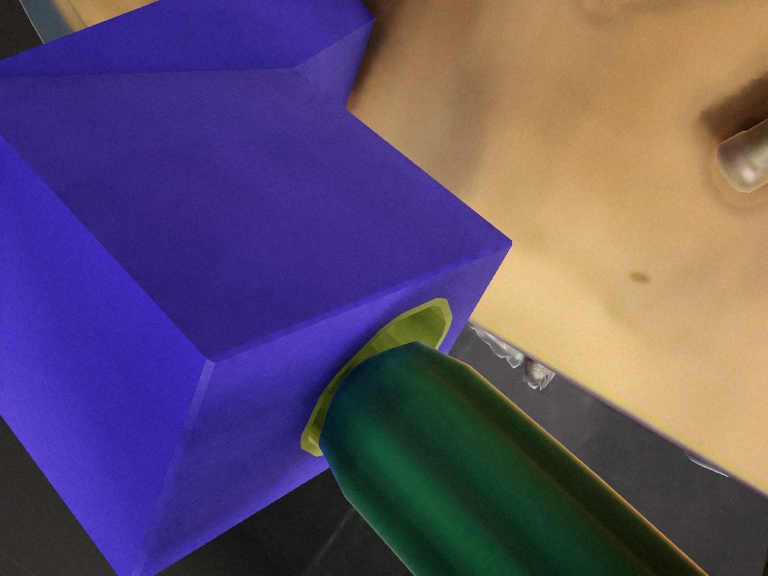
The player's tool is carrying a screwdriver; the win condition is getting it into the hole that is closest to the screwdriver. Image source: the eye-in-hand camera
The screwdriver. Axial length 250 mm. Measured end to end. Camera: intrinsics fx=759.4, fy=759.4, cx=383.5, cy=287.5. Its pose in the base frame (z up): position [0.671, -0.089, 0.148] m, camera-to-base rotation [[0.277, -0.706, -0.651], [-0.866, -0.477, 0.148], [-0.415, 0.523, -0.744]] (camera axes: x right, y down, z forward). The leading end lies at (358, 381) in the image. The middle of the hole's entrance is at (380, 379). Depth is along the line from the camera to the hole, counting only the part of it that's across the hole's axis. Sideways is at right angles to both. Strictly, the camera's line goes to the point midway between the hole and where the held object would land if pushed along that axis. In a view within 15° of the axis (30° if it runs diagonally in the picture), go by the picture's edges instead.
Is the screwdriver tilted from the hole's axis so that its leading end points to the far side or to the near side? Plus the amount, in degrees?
1 degree to the near side
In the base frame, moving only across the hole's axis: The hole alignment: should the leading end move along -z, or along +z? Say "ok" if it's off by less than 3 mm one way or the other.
-z
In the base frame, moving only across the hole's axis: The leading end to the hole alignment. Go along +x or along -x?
-x
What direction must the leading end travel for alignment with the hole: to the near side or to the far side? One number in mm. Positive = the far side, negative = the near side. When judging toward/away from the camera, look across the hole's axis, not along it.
11.4
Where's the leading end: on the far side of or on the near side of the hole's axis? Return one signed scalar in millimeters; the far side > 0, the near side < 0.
-11.4
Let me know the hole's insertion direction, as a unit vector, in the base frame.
[0.00, 0.95, -0.32]
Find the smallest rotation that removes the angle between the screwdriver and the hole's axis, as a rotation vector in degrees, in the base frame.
[-1, 0, 1]
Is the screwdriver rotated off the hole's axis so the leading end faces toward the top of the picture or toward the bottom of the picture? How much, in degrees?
0 degrees
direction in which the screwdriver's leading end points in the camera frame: [-0.69, -0.63, 0.36]
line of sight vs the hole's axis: 72 degrees
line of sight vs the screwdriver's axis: 72 degrees
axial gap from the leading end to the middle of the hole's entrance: 1.6 mm
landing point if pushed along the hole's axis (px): (349, 373)
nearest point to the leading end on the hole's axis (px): (388, 386)
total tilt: 1 degree
